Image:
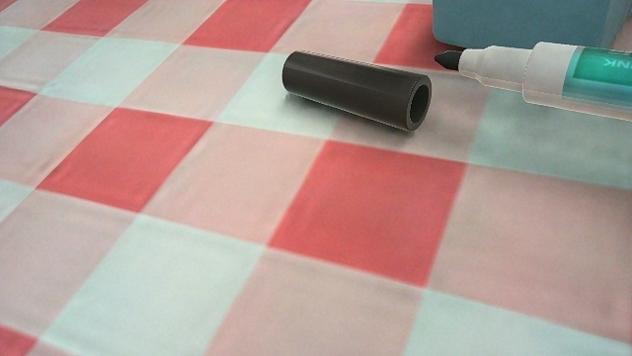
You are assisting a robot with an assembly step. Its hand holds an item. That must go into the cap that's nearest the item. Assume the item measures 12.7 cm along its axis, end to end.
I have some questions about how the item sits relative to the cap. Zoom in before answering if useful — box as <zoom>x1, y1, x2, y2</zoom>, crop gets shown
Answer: <zoom>370, 0, 550, 180</zoom>
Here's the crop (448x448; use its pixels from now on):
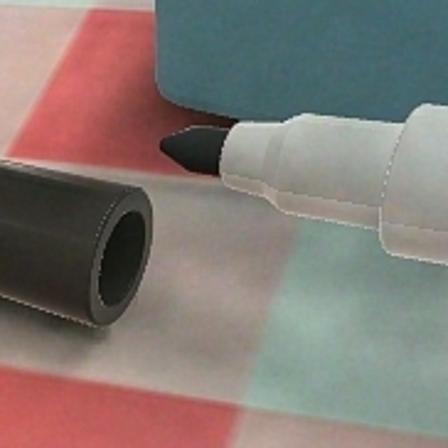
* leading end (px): (160, 143)
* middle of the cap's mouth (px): (122, 258)
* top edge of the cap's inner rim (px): (135, 210)
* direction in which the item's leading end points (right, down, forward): [-0.80, -0.26, 0.54]
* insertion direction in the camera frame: [-0.81, -0.31, 0.50]
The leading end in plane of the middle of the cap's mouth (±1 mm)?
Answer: yes
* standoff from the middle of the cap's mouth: 0.6 mm
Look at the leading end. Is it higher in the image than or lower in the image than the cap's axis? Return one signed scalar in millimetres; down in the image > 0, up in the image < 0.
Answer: -13.1
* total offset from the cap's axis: 13.1 mm
